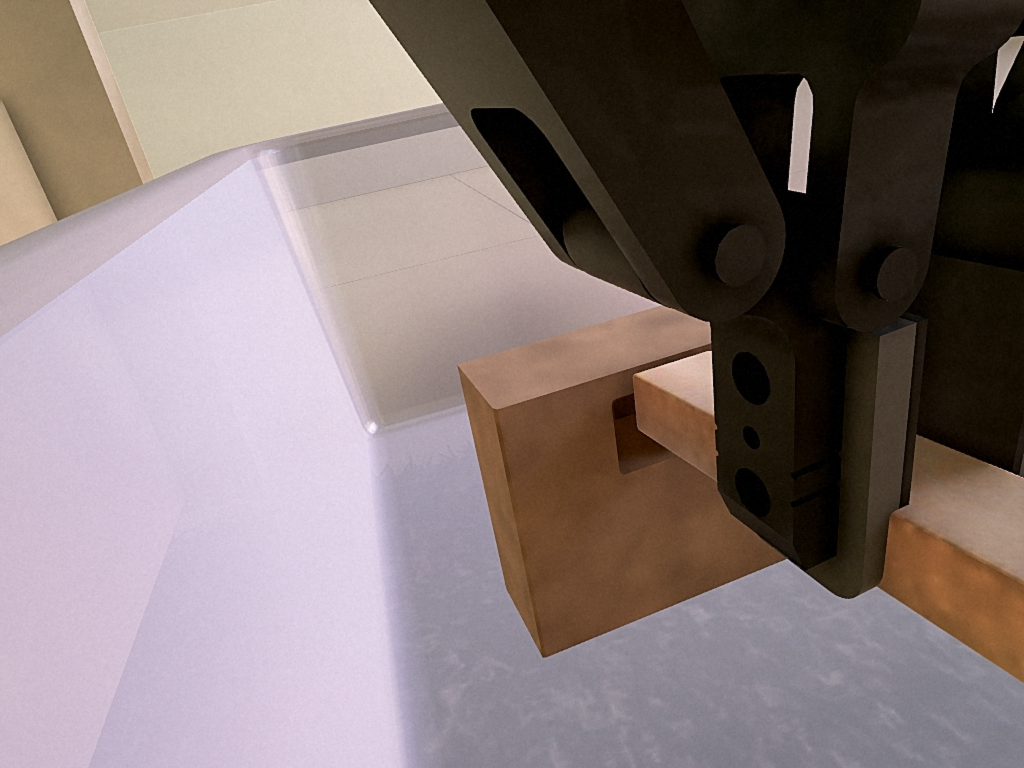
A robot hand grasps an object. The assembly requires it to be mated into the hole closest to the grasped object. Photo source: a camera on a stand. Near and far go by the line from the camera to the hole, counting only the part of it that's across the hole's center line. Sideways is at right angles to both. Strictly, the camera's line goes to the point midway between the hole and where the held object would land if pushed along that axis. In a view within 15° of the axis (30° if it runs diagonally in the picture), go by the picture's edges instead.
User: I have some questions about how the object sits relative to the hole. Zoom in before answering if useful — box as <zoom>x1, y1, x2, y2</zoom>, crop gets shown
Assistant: <zoom>490, 200, 820, 530</zoom>
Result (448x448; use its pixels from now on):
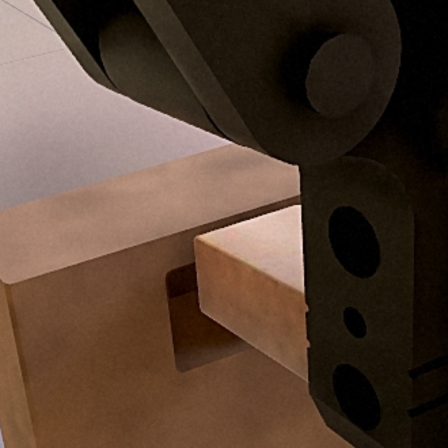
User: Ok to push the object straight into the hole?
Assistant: No. Tilt the object's rear end 3° down in the image, pivoting on its leading end. Shift the object 6.0 mm down in the image and 5.3 mm away from the camera. Then push it straight in.
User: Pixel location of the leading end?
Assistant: [248, 256]
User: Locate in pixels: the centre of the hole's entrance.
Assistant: [240, 301]
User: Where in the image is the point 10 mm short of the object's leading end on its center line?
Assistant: [291, 280]
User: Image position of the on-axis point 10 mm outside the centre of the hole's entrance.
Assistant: [278, 329]
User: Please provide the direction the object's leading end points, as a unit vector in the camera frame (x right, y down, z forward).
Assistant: [-0.38, -0.31, 0.87]
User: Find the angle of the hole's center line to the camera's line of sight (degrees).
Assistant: 40
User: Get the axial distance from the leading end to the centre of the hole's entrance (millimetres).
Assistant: 2.0
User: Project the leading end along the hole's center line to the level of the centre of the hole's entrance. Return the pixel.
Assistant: [241, 252]
